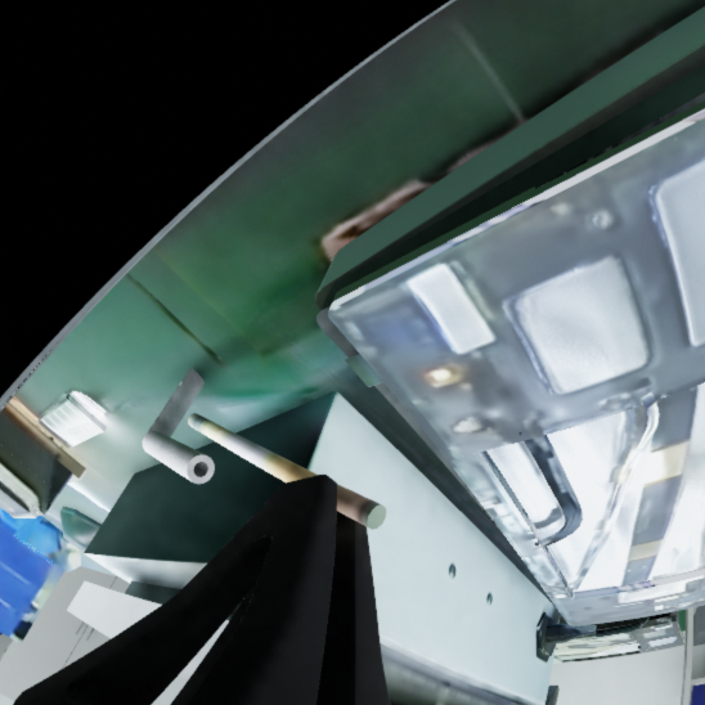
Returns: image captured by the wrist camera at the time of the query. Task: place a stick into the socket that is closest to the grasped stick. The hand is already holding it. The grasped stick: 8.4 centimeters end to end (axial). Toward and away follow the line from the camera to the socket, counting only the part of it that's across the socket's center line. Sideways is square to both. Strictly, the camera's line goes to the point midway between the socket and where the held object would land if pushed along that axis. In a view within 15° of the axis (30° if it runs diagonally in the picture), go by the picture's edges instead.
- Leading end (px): (194, 420)
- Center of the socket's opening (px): (200, 469)
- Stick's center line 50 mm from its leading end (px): (275, 464)
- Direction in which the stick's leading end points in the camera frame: [-0.48, -0.07, 0.88]
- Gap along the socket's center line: 3.4 mm
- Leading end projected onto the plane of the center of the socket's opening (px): (190, 418)
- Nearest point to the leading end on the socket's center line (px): (205, 471)

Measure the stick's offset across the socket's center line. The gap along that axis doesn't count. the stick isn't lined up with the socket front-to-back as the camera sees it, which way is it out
forward, toward the camera

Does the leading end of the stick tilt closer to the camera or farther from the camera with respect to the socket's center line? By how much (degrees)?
Farther, 1°

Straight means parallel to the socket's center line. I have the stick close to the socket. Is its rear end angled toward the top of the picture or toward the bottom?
Bottom

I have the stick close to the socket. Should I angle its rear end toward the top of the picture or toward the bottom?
Top
